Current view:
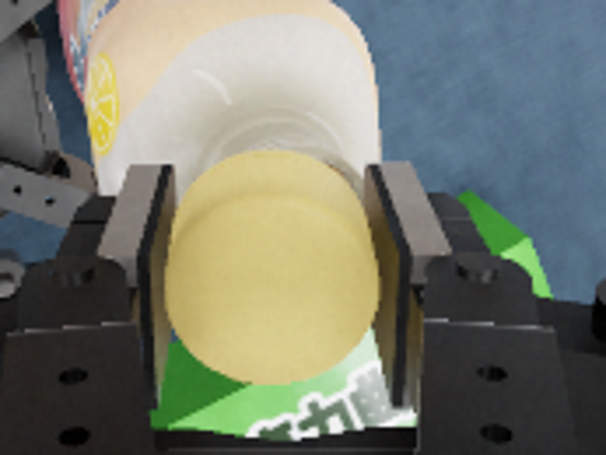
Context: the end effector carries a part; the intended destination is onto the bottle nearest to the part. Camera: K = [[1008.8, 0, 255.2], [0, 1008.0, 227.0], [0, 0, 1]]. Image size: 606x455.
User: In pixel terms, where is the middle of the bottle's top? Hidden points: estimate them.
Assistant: [302, 226]
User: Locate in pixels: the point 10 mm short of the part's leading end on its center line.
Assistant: [271, 269]
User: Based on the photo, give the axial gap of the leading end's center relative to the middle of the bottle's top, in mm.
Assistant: 8.5
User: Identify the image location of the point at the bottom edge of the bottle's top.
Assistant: [301, 297]
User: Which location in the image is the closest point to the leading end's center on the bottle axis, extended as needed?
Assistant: [316, 245]
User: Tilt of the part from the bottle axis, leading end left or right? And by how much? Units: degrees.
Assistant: 13 deg right
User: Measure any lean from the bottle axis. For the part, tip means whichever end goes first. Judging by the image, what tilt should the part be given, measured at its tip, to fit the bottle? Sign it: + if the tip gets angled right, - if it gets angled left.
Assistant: -13°
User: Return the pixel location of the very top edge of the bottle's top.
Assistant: [303, 151]
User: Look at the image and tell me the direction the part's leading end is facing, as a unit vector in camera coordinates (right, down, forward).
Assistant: [0.00, -0.40, 0.92]
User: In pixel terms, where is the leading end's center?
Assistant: [270, 241]
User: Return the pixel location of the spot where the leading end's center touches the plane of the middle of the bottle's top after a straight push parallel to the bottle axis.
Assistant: [257, 222]
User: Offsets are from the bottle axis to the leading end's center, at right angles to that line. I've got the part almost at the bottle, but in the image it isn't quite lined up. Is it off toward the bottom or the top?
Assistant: top
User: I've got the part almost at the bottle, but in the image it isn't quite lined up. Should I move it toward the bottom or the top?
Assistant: bottom
